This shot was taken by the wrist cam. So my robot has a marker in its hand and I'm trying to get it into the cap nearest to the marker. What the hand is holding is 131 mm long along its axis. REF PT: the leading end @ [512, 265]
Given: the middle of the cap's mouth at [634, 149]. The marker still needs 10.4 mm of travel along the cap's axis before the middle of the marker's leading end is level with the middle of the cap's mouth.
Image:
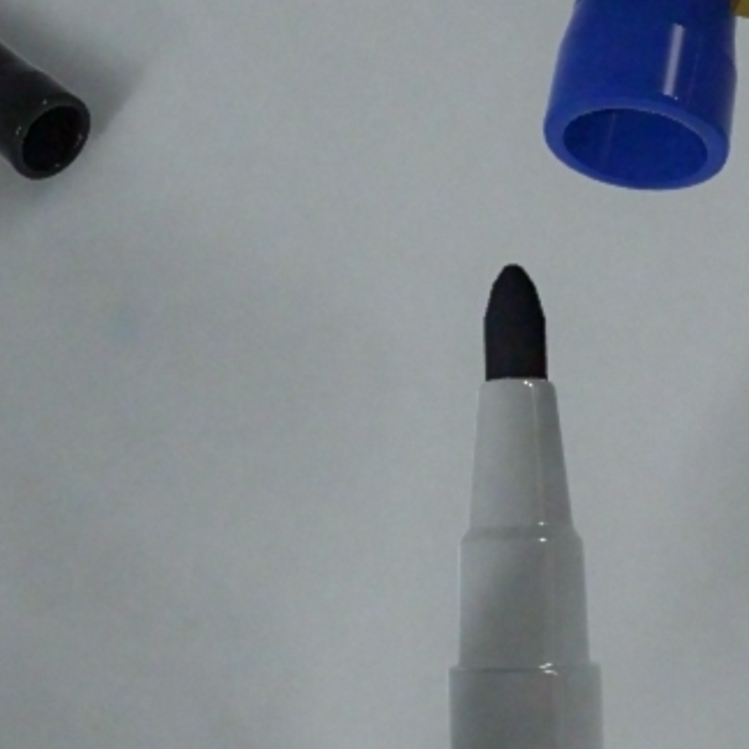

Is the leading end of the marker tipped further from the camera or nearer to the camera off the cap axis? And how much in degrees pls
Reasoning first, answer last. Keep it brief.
If it were straight, the marker would be seen about 69° from end-on
It's seen about 76° from end-on
Its rear end leans 76 - 69 = 7° further from the camera, so its leading end points nearer to the camera
=> nearer, 7°
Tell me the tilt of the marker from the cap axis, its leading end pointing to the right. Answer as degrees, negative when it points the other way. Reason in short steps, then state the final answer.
Leading end at [512, 265]
30 mm back along its center line: [525, 677]
If it were straight, that would be at [447, 674]
The difference has a component of 76.8 px to the right
At about 13.95 px/mm, that's 76.8 / 13.95 = 5.5 mm
Its rear end leans asin(5.5 / 30) = 11° that way, so its leading end points to the left
=> -11
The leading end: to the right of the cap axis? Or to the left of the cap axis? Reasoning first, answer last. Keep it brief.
Leading end at [512, 265], cap at [634, 149]
Gap along the axis ≈ 10.4 mm
Pushed straight in, it lands at [534, 129]
Its miss has a component of 102.0 px to the left
Scale that way ≈ 13.59 px/mm
Offset = 102.0 / 13.59 = 7.5 mm
=> left
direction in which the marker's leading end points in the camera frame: [-0.03, -1.00, -0.04]
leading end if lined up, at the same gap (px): [614, 283]
